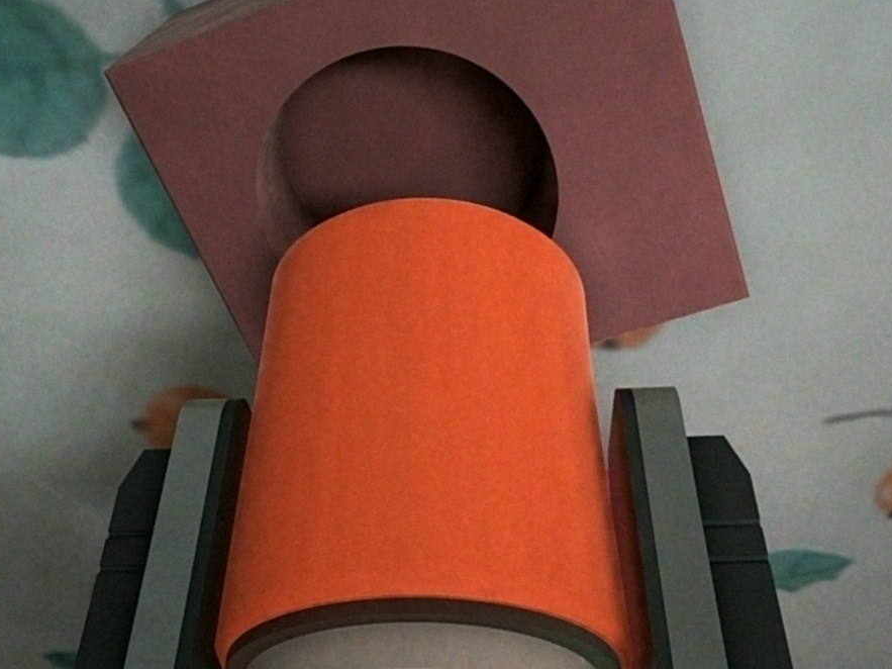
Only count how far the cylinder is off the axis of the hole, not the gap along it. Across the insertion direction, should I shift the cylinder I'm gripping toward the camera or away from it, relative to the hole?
I should shift it toward the camera.

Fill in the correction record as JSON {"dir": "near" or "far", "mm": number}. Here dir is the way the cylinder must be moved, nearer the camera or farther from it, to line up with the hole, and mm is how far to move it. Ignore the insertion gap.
{"dir": "near", "mm": 10}

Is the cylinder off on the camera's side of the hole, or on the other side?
the other side

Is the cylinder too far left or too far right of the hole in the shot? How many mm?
Right, 4 mm

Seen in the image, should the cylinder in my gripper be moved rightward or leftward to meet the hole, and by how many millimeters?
Leftward, 4 mm

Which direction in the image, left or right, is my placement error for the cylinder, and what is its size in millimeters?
Right, 4 mm

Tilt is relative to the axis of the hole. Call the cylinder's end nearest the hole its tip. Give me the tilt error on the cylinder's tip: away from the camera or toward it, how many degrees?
Toward the camera, 24°

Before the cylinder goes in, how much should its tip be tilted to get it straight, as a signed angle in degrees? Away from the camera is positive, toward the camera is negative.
+24°

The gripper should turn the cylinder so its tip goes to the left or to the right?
So the tip goes to the right.

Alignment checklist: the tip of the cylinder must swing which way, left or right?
right

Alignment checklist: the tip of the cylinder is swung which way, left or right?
left
